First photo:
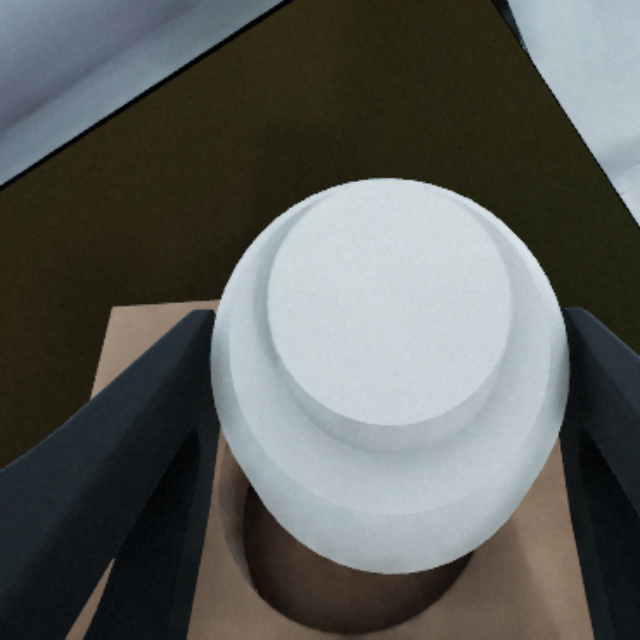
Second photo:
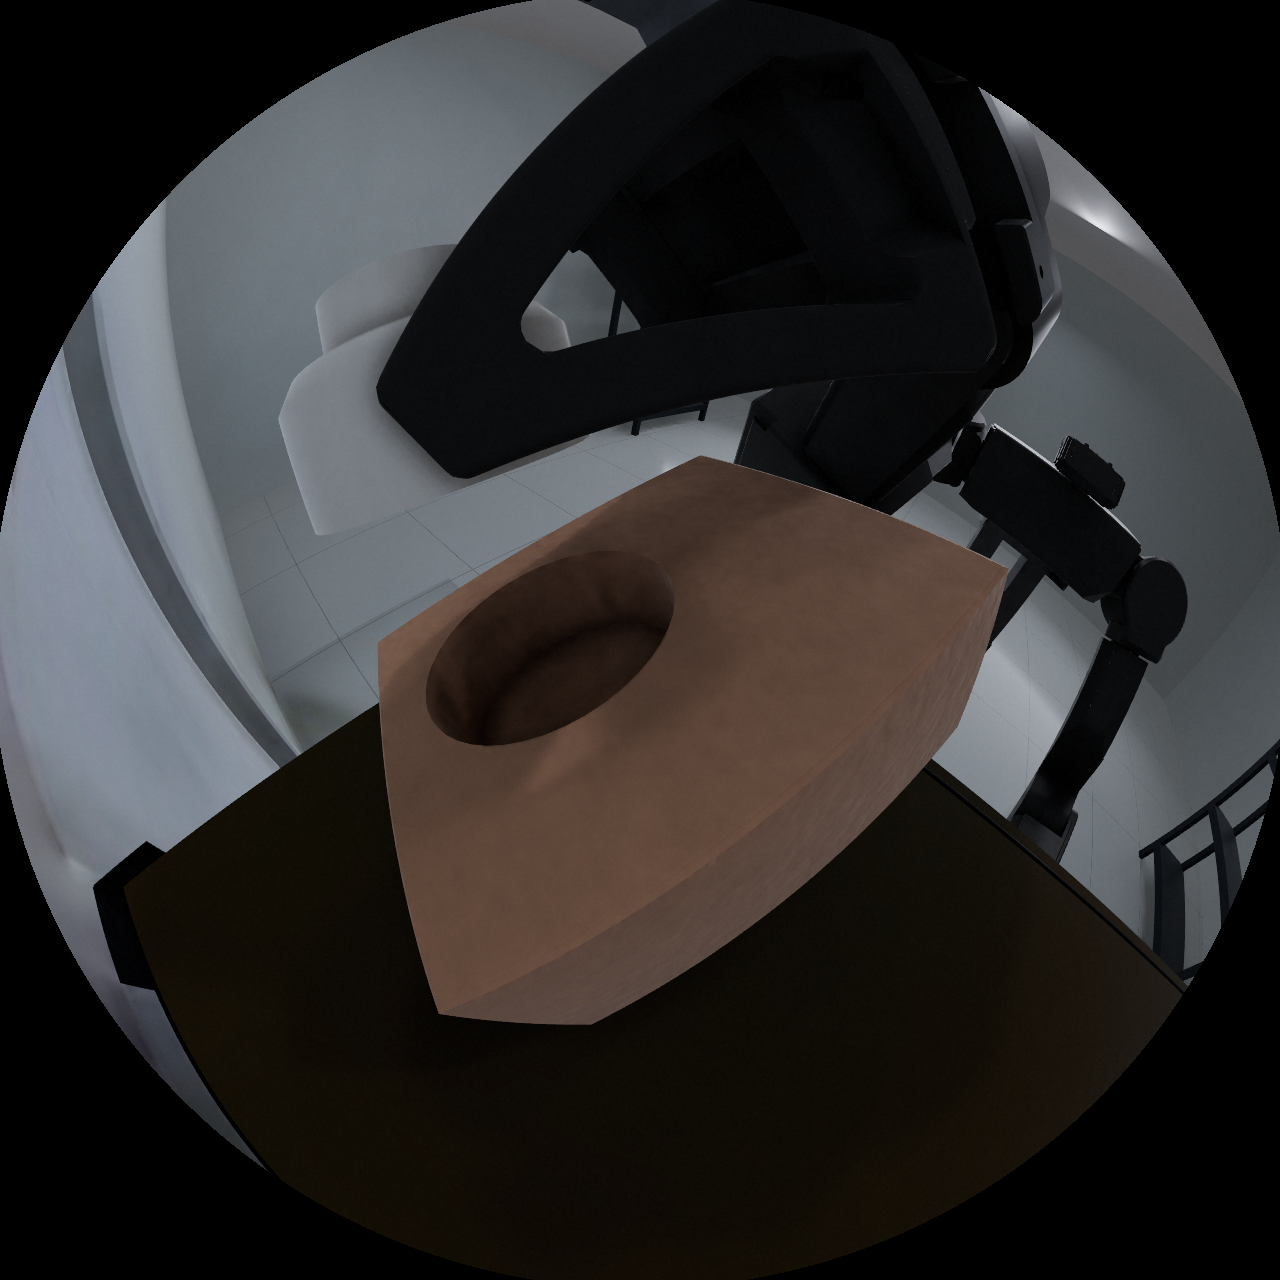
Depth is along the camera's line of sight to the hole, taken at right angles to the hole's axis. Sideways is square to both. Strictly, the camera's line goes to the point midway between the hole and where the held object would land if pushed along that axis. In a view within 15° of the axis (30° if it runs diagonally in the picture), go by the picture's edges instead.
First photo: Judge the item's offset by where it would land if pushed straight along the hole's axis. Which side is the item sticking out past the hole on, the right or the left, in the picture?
right
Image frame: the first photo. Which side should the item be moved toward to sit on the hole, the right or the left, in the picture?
left
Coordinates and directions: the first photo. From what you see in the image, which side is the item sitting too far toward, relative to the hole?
The right
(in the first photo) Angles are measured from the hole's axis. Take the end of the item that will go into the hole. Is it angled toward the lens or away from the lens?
Away from the lens
